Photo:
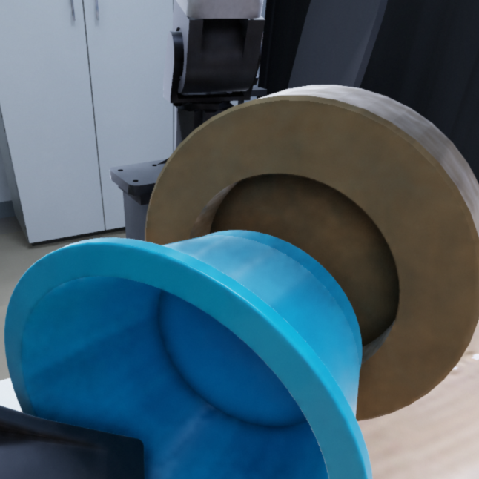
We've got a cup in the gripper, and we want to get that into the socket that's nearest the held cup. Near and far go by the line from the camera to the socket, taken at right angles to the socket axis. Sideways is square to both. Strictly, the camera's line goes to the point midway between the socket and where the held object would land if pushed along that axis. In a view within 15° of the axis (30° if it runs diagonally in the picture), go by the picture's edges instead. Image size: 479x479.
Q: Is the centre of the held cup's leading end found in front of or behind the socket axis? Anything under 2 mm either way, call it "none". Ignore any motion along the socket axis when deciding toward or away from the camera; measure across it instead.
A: behind
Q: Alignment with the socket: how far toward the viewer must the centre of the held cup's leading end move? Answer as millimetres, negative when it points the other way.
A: +3
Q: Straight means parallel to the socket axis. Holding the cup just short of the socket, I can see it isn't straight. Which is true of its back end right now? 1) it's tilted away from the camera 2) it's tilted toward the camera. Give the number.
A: 2
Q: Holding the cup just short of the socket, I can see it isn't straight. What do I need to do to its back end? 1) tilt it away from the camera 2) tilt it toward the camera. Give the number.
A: 1
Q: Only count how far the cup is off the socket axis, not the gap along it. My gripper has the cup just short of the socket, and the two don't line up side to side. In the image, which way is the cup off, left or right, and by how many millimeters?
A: Right, 3 mm
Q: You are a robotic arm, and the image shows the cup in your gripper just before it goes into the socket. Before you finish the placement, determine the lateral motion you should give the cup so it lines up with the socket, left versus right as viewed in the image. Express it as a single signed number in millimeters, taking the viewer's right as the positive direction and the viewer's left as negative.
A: -3 mm
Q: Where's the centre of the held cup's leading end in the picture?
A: [247, 337]
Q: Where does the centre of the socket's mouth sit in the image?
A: [278, 288]
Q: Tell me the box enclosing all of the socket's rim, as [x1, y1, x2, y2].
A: [186, 174, 399, 379]
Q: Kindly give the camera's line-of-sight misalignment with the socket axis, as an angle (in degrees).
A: 35
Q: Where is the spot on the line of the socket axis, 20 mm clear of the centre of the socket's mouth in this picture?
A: [245, 321]
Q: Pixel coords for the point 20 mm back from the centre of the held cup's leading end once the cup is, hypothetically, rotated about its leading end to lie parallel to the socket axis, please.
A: [206, 382]
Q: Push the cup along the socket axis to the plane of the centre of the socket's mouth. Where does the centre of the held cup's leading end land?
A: [281, 300]
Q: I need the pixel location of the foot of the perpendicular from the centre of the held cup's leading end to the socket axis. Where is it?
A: [243, 323]
